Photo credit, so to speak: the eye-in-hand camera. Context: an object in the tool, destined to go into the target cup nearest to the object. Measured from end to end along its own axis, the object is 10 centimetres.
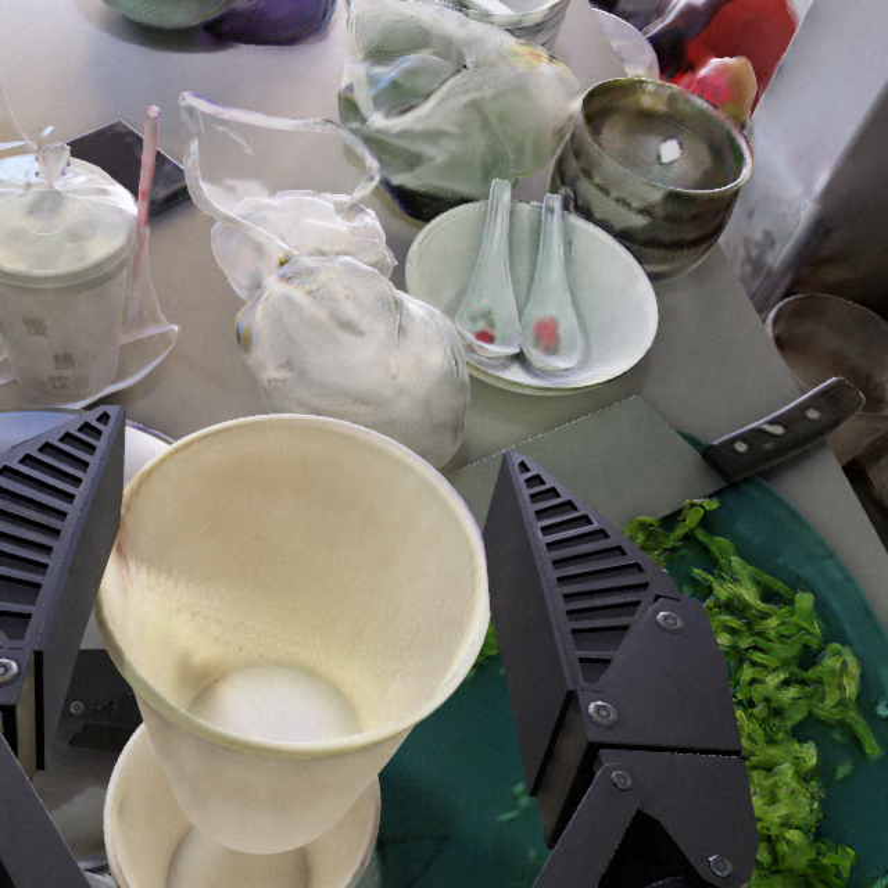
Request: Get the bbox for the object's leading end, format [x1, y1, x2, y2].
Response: [169, 670, 361, 855]
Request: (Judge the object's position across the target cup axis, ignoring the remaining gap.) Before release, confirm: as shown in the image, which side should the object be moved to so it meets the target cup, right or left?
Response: Left
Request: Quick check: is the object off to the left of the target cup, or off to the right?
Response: It's off to the right.
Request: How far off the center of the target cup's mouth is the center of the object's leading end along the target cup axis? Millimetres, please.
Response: 26 mm
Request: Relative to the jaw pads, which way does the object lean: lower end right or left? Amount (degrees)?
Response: 1.0° right
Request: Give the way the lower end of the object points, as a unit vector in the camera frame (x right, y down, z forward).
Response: [-0.20, 0.63, 0.75]
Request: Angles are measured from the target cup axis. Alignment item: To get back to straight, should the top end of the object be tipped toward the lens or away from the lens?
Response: The top end should be tipped 3.1° toward the lens.
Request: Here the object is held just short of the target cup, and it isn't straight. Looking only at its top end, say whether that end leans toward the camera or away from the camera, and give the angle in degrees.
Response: Away from the camera, 3.1°
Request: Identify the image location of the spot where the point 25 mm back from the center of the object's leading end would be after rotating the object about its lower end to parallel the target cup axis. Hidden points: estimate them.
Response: (273, 724)
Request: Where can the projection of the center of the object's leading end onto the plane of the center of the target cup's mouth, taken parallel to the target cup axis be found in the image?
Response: (262, 787)
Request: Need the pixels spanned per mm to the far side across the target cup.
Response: 3.5
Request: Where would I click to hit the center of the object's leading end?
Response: (267, 757)
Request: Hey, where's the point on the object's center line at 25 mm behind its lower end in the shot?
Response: (274, 719)
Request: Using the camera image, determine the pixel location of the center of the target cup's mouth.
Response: (246, 800)
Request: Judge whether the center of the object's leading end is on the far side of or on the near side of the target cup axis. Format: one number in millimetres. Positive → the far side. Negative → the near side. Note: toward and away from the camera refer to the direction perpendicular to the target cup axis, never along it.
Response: 4
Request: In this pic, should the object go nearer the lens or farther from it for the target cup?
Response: Nearer
